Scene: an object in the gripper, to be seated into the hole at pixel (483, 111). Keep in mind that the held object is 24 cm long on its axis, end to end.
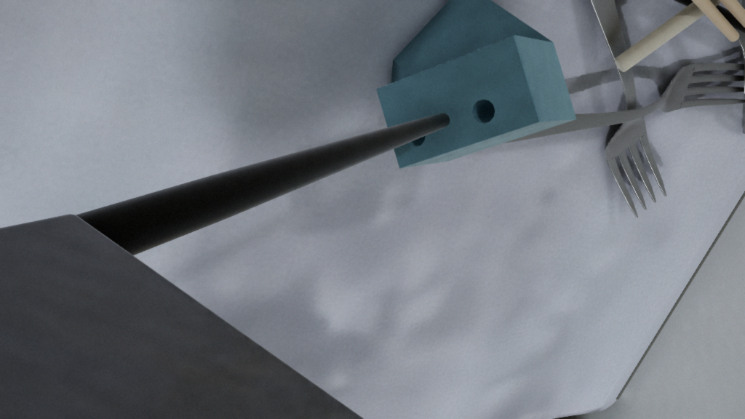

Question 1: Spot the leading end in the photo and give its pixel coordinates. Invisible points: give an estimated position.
(443, 120)
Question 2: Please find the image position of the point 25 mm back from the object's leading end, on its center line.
(420, 127)
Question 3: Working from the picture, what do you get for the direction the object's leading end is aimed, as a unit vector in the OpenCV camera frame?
[0.32, -0.18, 0.93]
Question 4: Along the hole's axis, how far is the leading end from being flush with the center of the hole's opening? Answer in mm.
11 mm
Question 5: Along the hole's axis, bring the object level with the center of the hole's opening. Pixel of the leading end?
(457, 119)
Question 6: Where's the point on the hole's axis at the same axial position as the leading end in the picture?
(470, 111)
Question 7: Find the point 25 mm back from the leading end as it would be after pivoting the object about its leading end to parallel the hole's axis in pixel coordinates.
(406, 121)
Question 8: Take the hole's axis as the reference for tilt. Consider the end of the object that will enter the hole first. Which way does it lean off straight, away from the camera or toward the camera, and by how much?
Away from the camera, 9°
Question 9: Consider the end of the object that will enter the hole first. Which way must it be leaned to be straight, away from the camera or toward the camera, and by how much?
Toward the camera, 9°
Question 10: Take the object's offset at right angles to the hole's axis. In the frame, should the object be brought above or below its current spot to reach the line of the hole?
Above
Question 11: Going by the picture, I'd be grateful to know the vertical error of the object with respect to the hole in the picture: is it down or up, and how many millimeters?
Down, 2 mm
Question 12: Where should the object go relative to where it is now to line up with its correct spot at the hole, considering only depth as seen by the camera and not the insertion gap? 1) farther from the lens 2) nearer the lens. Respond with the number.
2
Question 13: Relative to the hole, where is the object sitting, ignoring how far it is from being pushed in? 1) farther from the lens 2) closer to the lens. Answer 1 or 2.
1
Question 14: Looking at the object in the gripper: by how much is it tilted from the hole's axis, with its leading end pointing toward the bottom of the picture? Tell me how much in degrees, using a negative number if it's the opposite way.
-4
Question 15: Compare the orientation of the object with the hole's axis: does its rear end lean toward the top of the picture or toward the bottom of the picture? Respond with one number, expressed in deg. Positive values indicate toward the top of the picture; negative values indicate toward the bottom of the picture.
-4
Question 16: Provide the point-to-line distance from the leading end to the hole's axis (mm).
9
